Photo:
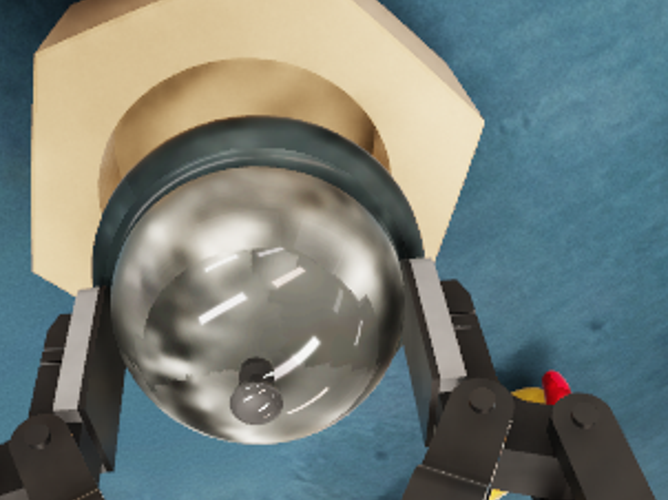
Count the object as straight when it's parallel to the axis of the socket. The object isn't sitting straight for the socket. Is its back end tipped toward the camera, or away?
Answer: Toward

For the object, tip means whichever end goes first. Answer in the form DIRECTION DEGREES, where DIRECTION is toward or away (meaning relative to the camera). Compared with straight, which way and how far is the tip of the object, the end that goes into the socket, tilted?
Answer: away 10.0

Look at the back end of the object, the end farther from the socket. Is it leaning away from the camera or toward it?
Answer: Toward it

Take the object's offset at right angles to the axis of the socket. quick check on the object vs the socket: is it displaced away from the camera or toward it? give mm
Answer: away from the camera, 2 mm

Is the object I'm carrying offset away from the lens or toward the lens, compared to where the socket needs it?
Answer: It's offset away from the lens.

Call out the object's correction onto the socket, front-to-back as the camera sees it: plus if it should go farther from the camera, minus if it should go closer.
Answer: -2 mm

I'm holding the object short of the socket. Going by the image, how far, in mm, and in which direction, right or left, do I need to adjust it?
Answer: 3 mm, left

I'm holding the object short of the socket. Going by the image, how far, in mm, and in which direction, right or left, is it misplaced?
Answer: 3 mm, right

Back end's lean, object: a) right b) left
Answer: b

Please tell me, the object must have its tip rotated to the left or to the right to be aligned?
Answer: To the left.
